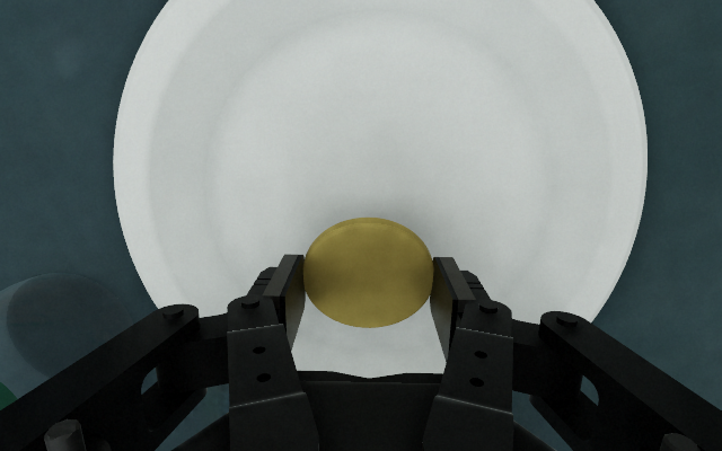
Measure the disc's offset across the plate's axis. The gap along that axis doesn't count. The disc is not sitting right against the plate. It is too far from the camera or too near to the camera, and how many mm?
Too far from the camera, by 22.2 mm.
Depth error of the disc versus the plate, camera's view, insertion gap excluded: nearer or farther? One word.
farther
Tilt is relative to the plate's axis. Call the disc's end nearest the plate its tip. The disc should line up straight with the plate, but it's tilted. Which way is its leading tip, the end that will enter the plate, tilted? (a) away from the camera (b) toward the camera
b
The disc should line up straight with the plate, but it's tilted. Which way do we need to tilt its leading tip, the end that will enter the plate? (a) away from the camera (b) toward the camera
a
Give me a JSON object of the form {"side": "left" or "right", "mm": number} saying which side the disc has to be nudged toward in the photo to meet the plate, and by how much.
{"side": "right", "mm": 5.6}
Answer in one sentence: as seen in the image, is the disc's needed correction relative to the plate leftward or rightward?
Its needed correction is rightward.
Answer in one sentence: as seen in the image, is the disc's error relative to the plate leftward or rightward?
Its error is leftward.
